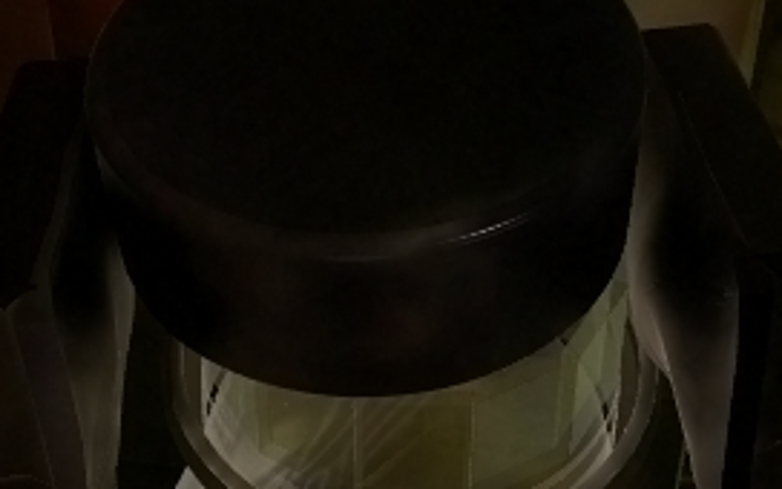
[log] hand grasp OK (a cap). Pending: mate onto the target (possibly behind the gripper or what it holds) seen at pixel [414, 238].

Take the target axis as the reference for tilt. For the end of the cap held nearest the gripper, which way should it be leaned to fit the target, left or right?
right
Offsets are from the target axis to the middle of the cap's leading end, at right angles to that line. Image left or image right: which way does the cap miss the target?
Image left
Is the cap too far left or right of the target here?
left
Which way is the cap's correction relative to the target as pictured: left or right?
Right
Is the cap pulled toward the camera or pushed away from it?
pulled
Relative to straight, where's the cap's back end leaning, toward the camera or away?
It's leaning away from the camera.
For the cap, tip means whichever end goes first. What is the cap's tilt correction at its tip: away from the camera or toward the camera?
The tip needs 3° away from the camera.
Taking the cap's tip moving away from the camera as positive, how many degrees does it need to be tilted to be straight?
3°
